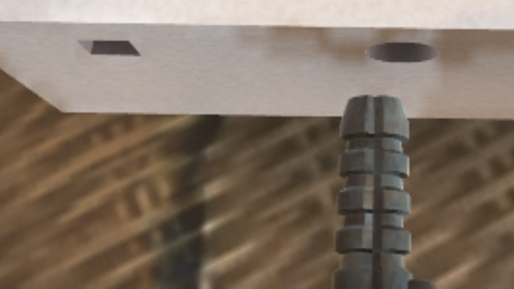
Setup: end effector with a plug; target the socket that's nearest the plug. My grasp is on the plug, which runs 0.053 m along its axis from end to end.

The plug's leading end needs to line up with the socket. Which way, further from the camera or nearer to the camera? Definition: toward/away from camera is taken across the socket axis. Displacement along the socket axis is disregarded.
Further
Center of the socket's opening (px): (402, 52)
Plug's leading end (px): (374, 99)
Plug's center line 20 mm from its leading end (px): (372, 260)
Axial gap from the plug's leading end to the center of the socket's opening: 7 mm
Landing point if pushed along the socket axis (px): (375, 46)
